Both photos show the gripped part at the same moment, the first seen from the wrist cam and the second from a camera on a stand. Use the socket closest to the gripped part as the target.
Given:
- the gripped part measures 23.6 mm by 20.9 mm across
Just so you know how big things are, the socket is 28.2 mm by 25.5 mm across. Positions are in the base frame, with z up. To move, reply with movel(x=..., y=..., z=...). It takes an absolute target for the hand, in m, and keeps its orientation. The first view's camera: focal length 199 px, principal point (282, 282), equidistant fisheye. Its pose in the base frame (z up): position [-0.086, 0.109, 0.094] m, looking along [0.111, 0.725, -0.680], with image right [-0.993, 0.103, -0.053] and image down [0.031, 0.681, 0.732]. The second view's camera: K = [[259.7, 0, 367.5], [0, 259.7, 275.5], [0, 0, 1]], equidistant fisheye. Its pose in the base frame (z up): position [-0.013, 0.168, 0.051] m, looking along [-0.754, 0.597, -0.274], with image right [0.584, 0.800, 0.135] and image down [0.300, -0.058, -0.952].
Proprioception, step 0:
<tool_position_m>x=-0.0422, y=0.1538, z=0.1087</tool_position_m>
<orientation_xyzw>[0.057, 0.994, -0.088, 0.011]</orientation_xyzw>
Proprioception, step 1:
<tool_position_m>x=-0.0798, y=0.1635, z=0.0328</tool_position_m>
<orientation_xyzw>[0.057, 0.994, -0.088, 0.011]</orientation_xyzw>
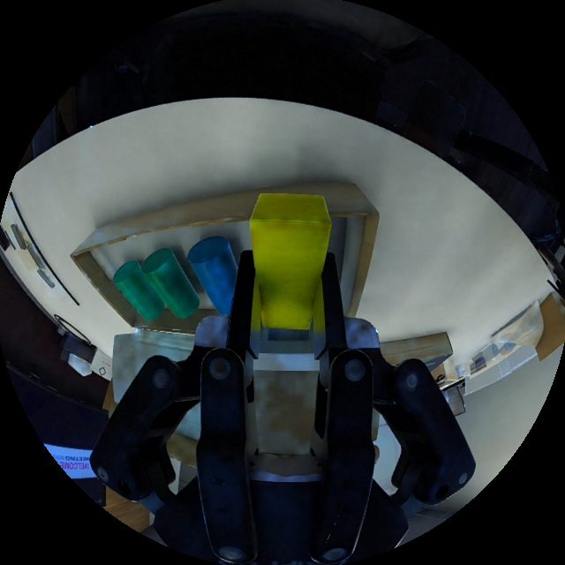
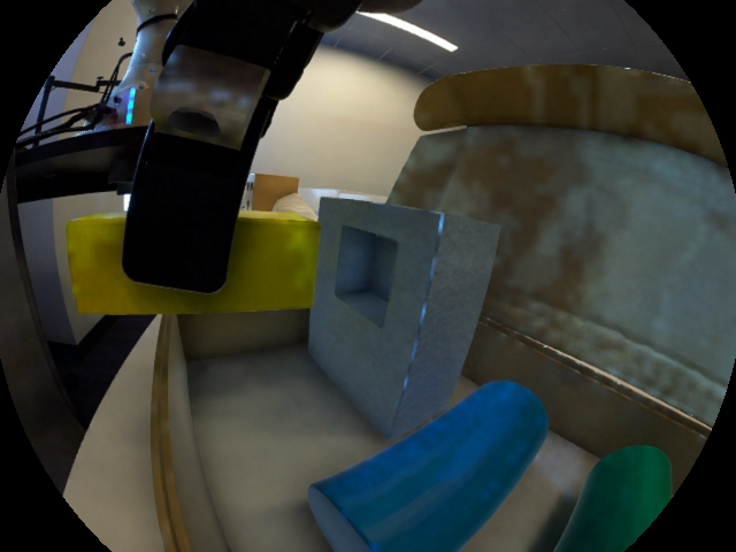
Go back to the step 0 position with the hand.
movel(x=-0.0422, y=0.1538, z=0.1087)
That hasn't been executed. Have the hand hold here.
movel(x=-0.0798, y=0.1635, z=0.0328)
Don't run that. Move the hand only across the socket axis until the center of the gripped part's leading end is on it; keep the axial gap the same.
movel(x=-0.0780, y=0.1635, z=0.0276)
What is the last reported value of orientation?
[0.057, 0.994, -0.088, 0.011]
